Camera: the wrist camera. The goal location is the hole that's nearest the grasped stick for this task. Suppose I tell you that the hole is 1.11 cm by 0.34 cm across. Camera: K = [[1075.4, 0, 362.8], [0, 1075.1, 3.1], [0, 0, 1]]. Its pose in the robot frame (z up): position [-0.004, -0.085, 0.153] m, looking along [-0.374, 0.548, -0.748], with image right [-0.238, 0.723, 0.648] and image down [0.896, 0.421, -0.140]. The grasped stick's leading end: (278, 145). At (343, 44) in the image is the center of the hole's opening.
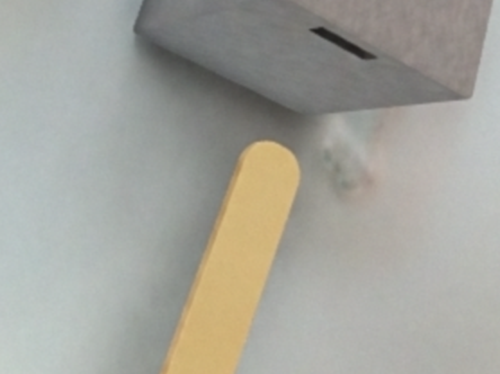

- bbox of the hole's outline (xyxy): [307, 26, 379, 60]
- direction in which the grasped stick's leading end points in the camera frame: [0.29, -0.87, 0.40]
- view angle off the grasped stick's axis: 75°
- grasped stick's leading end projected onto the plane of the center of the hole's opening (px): (305, 49)
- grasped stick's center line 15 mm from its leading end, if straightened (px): (248, 249)
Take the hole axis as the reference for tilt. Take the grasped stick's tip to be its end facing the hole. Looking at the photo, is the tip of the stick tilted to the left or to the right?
To the right.
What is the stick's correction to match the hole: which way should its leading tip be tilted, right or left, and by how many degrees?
Left, 4 degrees
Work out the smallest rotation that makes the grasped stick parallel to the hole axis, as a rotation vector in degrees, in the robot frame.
[0, -1, 4]
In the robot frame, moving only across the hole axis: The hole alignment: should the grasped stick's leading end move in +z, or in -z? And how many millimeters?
+z, 8.4 mm
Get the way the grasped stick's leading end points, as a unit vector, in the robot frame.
[-1.00, 0.07, 0.01]
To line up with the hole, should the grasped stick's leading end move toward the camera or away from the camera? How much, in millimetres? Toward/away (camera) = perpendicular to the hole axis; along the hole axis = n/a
toward, 6.7 mm
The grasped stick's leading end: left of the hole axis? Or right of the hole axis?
left
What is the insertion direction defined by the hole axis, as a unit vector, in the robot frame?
[-1.00, 0.00, 0.00]
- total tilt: 4°
